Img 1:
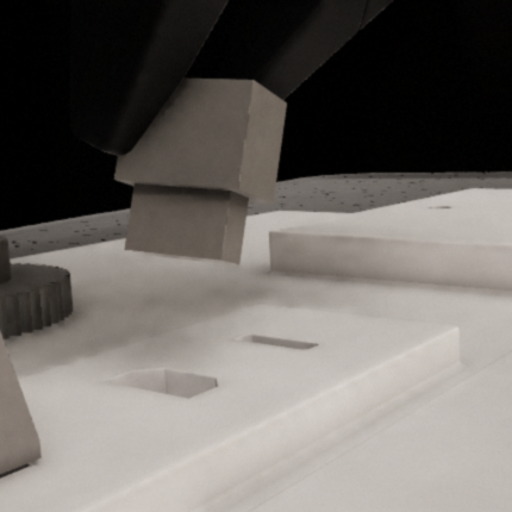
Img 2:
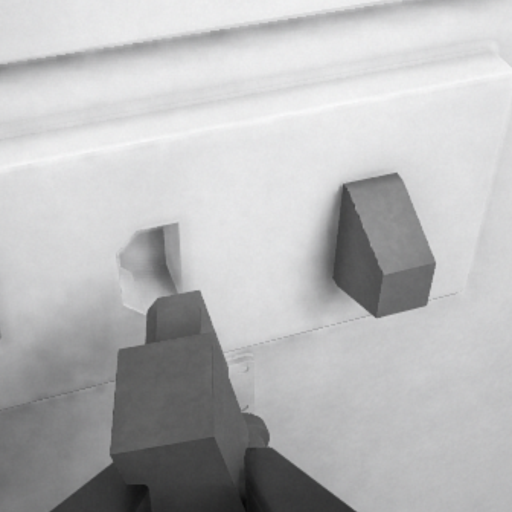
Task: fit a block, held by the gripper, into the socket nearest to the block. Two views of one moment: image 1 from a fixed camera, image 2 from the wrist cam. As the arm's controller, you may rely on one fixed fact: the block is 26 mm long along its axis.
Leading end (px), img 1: (185, 258)
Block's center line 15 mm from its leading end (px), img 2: (186, 421)
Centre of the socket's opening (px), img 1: (165, 380)
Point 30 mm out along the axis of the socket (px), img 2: (207, 416)
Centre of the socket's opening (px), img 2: (153, 273)
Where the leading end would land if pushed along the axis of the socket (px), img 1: (193, 386)
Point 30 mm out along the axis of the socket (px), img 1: (152, 192)
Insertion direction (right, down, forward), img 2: [-0.33, -0.66, 0.67]
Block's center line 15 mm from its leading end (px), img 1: (199, 160)
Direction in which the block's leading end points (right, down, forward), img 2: [-0.06, -0.69, 0.72]
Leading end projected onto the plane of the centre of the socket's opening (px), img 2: (151, 244)
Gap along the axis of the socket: 20 mm
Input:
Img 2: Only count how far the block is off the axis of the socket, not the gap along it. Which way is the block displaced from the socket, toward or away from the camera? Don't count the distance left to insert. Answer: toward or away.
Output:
toward
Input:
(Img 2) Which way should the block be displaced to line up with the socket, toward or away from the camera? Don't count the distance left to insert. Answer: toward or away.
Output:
away
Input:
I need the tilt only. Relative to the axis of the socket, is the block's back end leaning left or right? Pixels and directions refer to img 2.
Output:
Left
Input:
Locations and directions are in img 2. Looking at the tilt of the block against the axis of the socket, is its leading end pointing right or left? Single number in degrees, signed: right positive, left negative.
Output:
16
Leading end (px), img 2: (187, 335)
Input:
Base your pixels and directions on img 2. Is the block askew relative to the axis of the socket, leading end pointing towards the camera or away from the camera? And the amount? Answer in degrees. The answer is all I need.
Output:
4° away
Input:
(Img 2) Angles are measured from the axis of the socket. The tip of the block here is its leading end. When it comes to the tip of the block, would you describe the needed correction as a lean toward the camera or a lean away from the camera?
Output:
Toward
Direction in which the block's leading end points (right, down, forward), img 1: [-0.13, 0.99, -0.07]
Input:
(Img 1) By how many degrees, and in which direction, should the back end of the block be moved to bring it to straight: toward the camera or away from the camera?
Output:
11°, toward the camera
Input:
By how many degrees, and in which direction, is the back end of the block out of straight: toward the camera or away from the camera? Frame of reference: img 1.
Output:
11°, away from the camera
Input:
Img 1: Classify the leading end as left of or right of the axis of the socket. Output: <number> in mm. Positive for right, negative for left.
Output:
4
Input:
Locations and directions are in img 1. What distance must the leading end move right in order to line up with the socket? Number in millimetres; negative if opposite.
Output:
-4
